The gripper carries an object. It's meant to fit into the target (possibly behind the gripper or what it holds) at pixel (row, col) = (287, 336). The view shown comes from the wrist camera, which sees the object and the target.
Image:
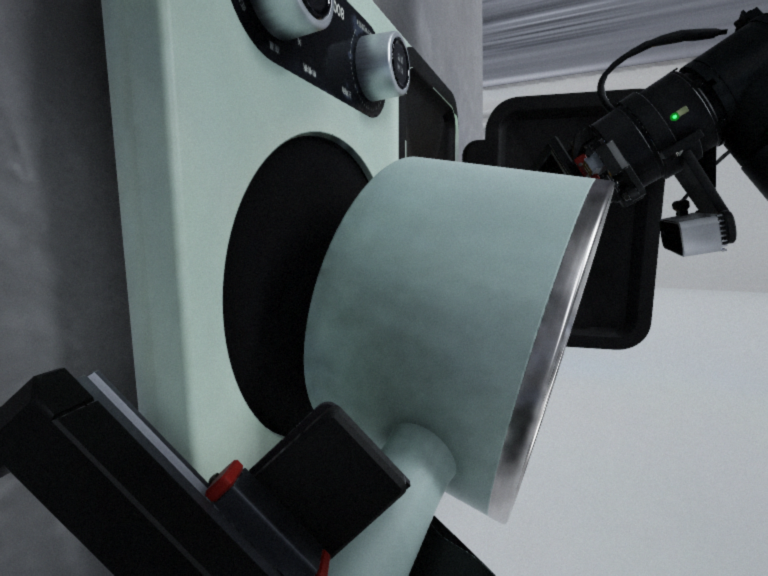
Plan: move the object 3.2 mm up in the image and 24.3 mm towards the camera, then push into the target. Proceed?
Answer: Not yet. Tilt the object's rear end 13° up in the image and 2° away from the camera, pivoting on its leading end. Then make that move, and push it straight in.
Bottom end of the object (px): [392, 297]
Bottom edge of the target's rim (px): [326, 435]
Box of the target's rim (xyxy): [223, 132, 392, 441]
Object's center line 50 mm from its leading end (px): [476, 324]
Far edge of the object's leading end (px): [436, 300]
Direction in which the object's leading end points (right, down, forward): [-0.86, -0.27, 0.44]
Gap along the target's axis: 23.0 mm
